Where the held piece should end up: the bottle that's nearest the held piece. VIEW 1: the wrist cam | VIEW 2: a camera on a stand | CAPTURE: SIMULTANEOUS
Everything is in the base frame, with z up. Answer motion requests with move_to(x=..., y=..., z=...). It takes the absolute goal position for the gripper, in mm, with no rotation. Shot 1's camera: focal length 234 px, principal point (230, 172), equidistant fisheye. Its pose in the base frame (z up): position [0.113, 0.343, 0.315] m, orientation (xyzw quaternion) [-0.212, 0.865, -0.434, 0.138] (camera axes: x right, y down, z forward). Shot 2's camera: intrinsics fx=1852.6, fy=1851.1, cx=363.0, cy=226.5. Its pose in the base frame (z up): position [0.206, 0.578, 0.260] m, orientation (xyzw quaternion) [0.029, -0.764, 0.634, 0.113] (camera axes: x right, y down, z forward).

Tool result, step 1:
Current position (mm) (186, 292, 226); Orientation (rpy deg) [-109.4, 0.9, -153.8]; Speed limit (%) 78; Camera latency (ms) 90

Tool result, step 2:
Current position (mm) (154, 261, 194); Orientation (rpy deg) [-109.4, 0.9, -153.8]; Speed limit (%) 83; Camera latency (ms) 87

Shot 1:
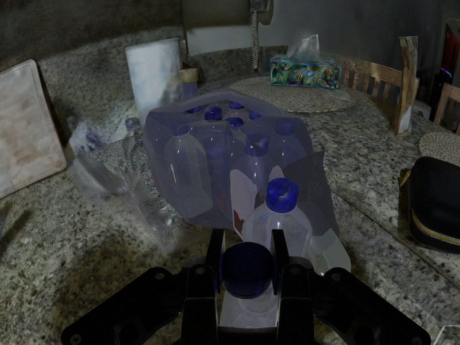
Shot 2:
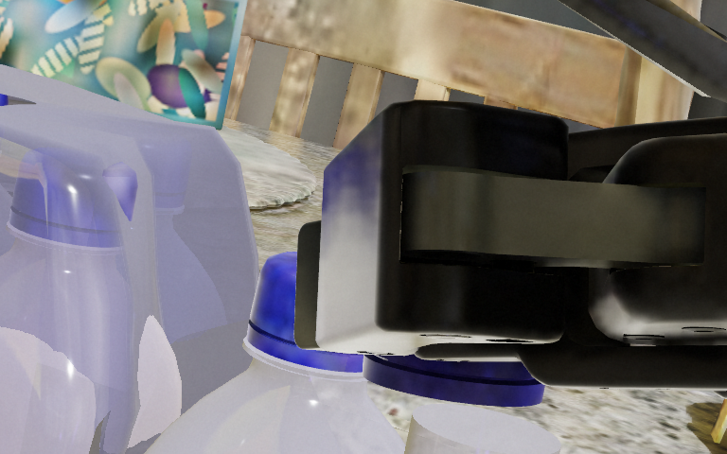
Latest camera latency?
87 ms

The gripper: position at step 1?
(186, 292, 226)
